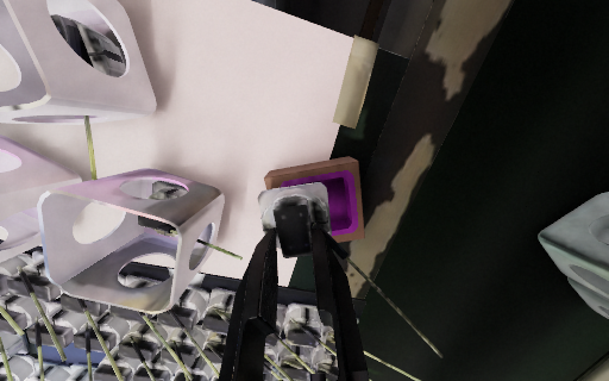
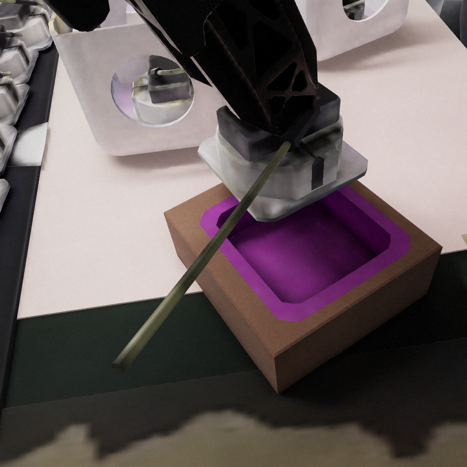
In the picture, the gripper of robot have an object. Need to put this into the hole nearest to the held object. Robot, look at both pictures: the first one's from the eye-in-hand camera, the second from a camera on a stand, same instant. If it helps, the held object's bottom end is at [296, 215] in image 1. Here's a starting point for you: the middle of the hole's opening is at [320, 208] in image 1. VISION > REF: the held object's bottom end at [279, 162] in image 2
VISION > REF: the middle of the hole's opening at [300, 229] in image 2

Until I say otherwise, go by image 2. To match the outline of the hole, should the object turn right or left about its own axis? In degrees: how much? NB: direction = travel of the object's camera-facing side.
Right, 2°
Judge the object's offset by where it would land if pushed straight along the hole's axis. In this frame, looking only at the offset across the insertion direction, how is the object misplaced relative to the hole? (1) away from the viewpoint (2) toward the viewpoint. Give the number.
1
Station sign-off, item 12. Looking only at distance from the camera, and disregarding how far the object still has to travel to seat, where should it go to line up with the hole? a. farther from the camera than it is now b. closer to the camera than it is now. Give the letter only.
b
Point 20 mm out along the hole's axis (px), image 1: [322, 218]
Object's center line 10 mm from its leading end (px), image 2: [279, 141]
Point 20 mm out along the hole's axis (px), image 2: [299, 192]
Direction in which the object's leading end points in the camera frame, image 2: [0.10, 0.65, 0.75]
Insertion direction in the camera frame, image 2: [0.11, 0.65, 0.75]
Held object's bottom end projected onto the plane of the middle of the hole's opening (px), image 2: [281, 194]
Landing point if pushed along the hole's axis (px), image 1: [296, 206]
